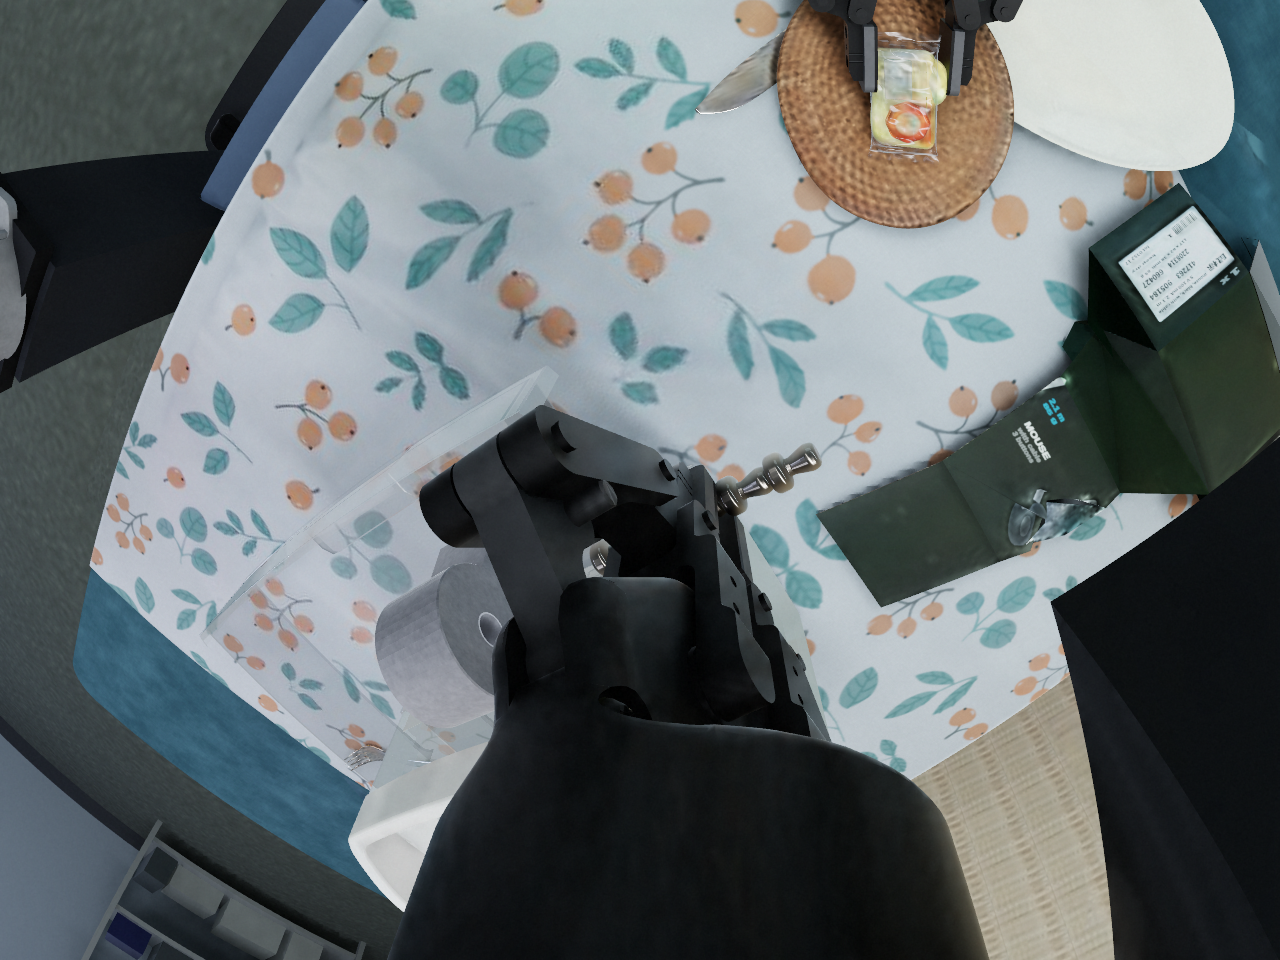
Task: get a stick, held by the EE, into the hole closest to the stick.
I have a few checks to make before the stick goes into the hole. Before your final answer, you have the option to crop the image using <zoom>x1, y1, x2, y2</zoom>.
<zoom>370, 490, 610, 730</zoom>
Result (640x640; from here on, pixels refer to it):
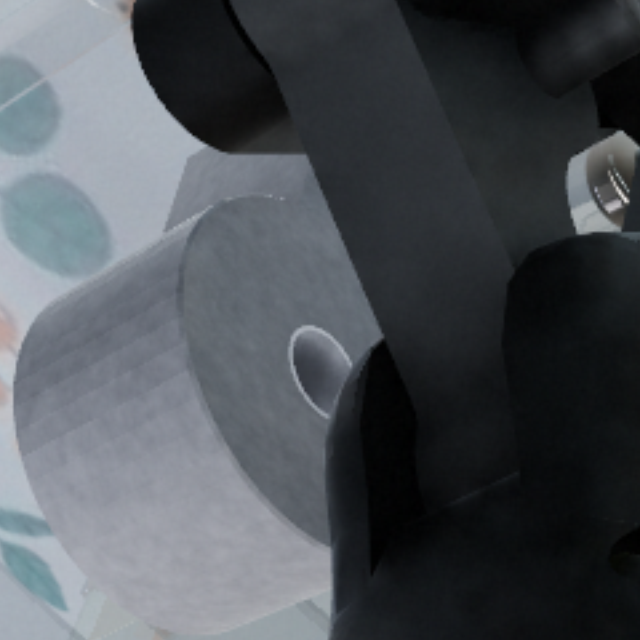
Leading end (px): (609,189)
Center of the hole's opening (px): (324,373)
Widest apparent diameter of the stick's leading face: 97 px
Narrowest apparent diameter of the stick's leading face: 47 px
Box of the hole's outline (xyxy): [292, 330, 356, 417]
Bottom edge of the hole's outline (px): (346,415)
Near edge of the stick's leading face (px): (587,200)
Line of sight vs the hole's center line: 56 deg
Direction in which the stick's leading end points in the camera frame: [-0.81, 0.44, 0.39]
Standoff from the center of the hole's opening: 50 mm
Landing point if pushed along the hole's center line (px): (309,346)
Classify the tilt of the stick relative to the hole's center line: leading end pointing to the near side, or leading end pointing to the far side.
Far side
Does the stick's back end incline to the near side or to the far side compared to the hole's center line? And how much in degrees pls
7 deg to the near side
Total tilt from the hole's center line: 7 deg
